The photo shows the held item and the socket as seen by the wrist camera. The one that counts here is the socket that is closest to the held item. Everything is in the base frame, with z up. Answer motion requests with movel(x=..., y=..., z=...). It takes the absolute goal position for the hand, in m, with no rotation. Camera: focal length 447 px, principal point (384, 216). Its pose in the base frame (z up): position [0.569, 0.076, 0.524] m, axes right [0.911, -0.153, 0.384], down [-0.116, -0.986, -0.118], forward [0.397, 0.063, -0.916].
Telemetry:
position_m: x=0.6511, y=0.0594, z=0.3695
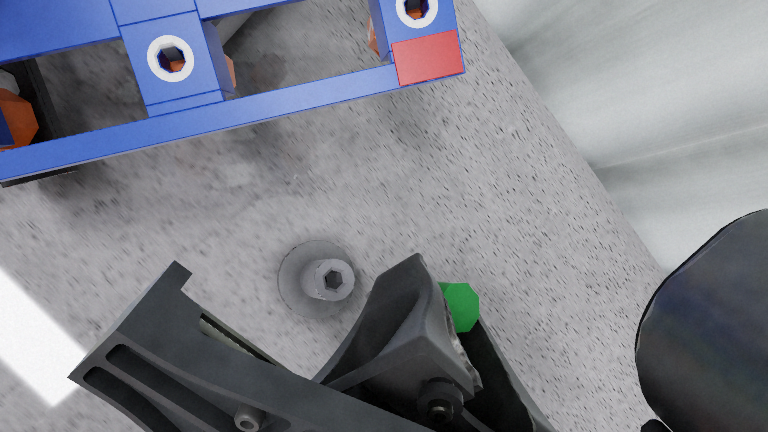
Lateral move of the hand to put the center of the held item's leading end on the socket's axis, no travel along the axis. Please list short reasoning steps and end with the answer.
Now at x=0.6511, y=0.0594, z=0.3695
Move by x=-0.0075, y=0.0088, z=0.0000
x: 0.6511 - 0.0075 = 0.6436
y: 0.0594 + 0.0088 = 0.0682
z: 0.3695 + 0.0000 = 0.3695
So: movel(x=0.6436, y=0.0682, z=0.3695)
